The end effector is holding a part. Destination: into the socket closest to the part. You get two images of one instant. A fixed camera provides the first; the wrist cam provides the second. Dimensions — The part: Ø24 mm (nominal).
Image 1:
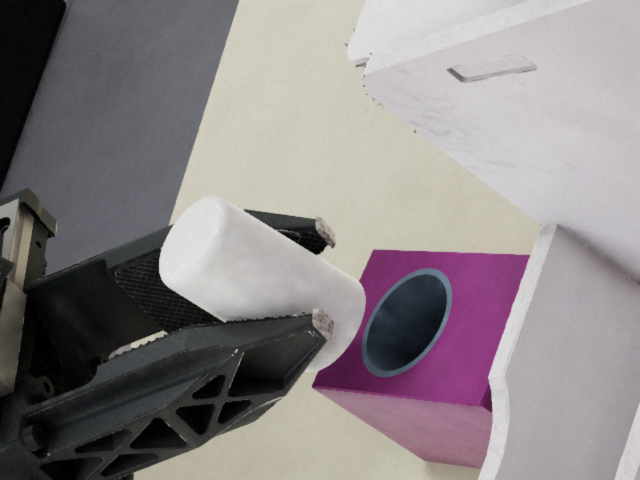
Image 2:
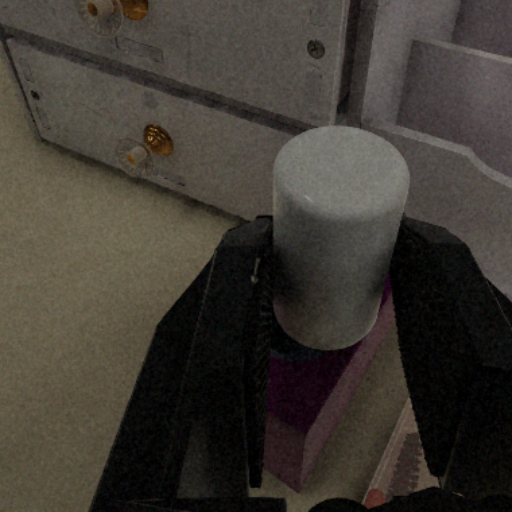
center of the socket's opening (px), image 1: (406, 322)
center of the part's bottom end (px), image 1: (330, 325)
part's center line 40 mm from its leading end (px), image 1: (197, 243)
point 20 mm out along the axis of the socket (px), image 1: (346, 281)
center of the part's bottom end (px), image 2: (325, 301)
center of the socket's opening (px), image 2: (297, 310)
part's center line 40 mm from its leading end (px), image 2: (341, 173)
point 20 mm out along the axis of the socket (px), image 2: (299, 262)
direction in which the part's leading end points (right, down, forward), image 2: [-0.06, 0.71, 0.70]
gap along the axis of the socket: 16.4 mm
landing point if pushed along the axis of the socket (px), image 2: (321, 339)
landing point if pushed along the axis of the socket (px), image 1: (379, 358)
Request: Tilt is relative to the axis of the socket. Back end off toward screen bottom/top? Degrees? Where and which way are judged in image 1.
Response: Toward screen bottom, 2°
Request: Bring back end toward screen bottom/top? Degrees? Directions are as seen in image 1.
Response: Toward screen top, 2°
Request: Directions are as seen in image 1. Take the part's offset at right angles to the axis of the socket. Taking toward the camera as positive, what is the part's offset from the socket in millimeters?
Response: -0.7 mm
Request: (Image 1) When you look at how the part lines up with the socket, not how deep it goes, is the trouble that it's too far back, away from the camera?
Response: Yes
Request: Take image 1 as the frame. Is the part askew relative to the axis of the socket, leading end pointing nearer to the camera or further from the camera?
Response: nearer
